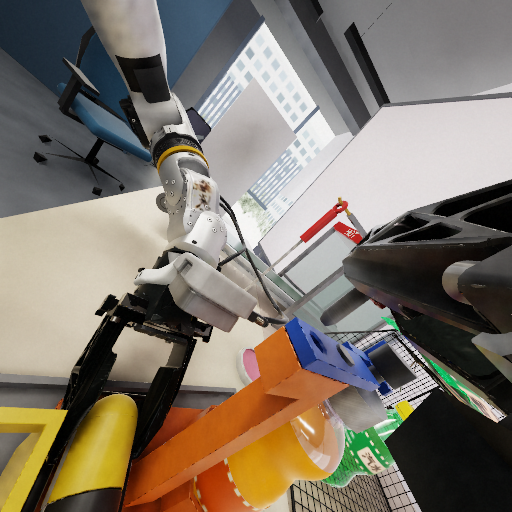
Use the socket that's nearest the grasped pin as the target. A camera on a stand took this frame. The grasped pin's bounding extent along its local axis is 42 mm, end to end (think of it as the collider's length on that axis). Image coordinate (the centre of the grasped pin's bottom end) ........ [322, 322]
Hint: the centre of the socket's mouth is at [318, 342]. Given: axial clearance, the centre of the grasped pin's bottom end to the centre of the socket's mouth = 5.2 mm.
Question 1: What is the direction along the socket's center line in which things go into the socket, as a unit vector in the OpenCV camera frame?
[-0.71, 0.66, 0.24]
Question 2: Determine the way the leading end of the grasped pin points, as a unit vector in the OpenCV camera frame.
[-0.71, 0.67, 0.23]
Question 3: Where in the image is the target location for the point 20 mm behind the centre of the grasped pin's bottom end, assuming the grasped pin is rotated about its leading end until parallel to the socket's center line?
[361, 295]
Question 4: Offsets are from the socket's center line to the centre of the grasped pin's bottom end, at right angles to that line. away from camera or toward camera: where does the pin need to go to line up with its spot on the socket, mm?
toward camera, 6.3 mm
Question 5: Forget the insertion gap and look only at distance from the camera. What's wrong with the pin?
Too far from the camera.
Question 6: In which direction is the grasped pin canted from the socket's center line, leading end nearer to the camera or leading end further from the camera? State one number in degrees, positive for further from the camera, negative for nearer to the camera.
0
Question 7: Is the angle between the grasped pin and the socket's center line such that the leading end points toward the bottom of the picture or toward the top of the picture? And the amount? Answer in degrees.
Down, 1°
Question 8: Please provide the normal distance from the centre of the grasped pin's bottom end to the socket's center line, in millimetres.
8.0 mm
